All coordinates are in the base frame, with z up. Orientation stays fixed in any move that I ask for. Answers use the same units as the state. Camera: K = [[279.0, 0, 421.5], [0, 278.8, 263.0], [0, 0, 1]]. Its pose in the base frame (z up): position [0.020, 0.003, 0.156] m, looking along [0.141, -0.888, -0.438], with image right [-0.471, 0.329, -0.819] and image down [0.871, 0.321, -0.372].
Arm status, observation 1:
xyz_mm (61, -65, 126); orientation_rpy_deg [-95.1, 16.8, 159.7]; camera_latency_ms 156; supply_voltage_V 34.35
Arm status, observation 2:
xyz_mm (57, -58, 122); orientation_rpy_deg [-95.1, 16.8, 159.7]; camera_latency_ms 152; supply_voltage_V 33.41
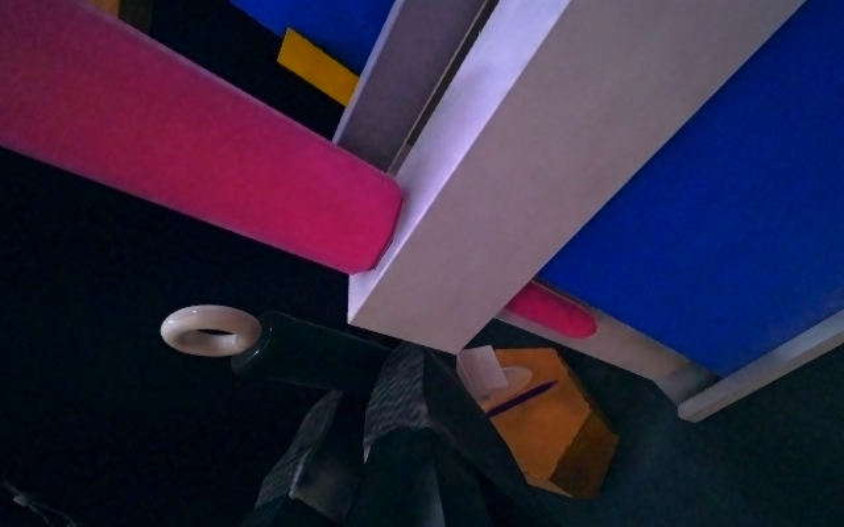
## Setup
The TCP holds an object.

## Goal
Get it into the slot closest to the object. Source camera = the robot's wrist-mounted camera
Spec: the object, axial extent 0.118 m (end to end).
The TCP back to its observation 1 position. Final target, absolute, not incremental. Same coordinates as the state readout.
(61, -65, 126)

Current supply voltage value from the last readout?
33.41 V

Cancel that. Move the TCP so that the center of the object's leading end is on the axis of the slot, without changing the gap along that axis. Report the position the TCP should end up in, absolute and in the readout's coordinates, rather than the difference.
(54, -62, 121)
